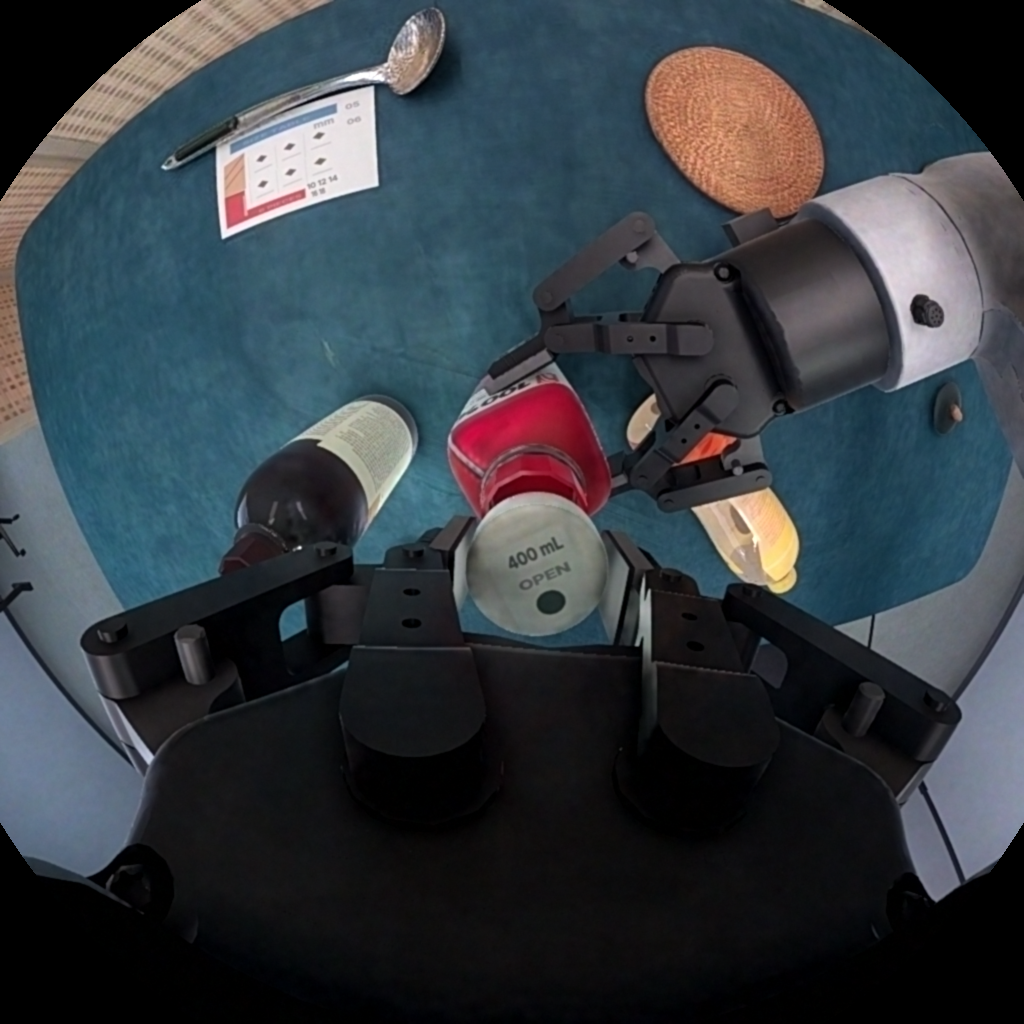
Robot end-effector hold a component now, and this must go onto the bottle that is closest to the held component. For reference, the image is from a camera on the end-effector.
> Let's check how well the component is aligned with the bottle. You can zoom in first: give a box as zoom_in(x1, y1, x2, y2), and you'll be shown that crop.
zoom_in(420, 390, 680, 650)
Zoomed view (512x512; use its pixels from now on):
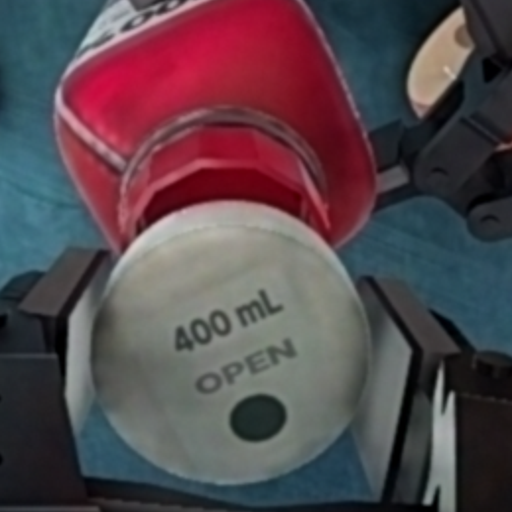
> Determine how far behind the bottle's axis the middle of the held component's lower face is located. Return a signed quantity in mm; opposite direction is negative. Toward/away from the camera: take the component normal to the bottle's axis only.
8.5
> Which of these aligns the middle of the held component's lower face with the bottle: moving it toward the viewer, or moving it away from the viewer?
Toward
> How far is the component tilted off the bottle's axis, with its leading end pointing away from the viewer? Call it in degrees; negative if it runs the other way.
15
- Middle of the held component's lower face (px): x=229, y=324
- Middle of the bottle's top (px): x=225, y=256
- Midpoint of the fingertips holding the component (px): x=228, y=333
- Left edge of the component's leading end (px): x=104, y=329
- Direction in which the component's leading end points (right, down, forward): [0.05, -0.22, 0.97]
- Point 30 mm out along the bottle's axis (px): x=230, y=367
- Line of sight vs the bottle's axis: 29 deg
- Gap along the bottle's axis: 7.3 mm
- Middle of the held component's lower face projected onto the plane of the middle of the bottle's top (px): x=228, y=300
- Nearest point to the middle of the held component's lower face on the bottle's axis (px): x=226, y=279
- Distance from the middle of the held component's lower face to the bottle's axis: 8.5 mm
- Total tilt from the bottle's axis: 15 deg
